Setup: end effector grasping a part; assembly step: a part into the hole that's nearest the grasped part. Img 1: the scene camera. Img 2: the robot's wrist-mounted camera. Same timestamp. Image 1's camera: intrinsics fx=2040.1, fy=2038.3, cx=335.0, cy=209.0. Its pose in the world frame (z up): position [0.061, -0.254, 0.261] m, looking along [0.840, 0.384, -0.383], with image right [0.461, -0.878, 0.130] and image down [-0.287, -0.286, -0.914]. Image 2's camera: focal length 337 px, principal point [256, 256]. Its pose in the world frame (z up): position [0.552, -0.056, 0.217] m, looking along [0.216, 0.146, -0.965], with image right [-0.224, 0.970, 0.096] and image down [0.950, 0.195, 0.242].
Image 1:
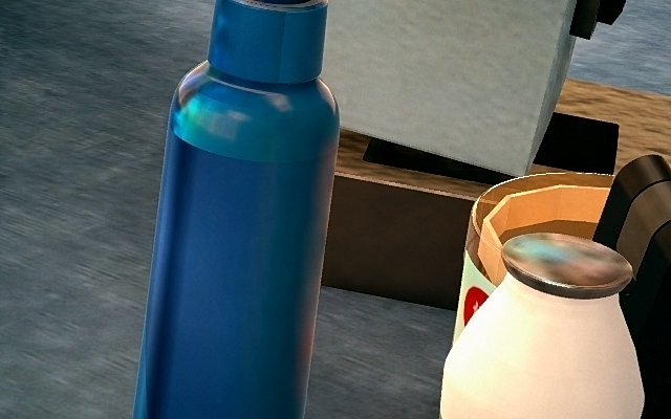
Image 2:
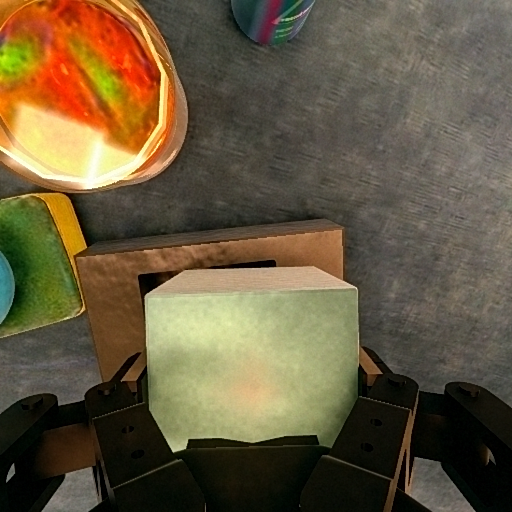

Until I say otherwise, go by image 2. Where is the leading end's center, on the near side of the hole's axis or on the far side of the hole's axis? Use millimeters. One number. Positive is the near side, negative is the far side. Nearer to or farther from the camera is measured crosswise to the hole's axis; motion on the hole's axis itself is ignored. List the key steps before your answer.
Image 2: leading end at [250, 333], hole at [215, 331]
Image 1: leading end at [441, 95], hole at [496, 141]
Let g be the gap along the axis, d the offset away from image 2's camera, and s the offset to the right in image 2
s ≈ 19.7 mm
In image 2 it looks 1.1 mm out along the axis: 0.45 g + 0.89 d - 0.1 s = 1.1
In image 1 it looks 11.6 mm out along the axis: 0.94 g + 0.34 d + 0.03 s = 11.6
Solving: g = 12.8 mm, d = -3.0 mm
Answer: 3.0
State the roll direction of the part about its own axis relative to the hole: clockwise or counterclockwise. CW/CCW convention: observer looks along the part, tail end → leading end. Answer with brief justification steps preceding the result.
Across its leading end, its midline runs from [185, 336] to [316, 331]
Matched to the hole, that would run from [185, 340] to [315, 327]
So it's rolled about 4° clockwise
Answer: Clockwise
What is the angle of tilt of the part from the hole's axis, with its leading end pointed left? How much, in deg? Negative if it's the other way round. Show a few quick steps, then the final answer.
Leading end at [250, 333]
50 mm back along its center line: [251, 369]
If it were straight, that would be at [261, 392]
The difference has a component of 8.4 px left
At about 2.52 px/mm, that's 8.4 / 2.52 = 3.3 mm
Its tail end leans asin(3.3 / 50) = 4° that way, so its leading end points right
Answer: -4
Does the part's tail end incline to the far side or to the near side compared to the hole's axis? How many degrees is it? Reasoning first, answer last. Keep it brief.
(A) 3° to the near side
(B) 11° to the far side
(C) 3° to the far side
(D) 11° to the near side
If it were straight, the part would be seen about 27° from end-on
It's seen about 16° from end-on
Its tail end leans 27 - 16 = 11° to the near side, so its leading end points to the far side
Answer: D
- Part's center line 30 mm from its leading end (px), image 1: [458, 13]
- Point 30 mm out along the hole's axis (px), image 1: [512, 53]
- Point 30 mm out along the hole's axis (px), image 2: [213, 359]
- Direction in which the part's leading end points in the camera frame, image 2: [-0.02, -0.05, 1.00]
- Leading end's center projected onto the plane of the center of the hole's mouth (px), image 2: [249, 323]
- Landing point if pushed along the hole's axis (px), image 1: [435, 132]
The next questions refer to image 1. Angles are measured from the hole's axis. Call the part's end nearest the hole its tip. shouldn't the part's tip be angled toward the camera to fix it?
yes
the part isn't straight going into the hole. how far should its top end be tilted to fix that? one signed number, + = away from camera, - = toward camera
+12°
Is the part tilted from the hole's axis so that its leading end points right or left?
Left
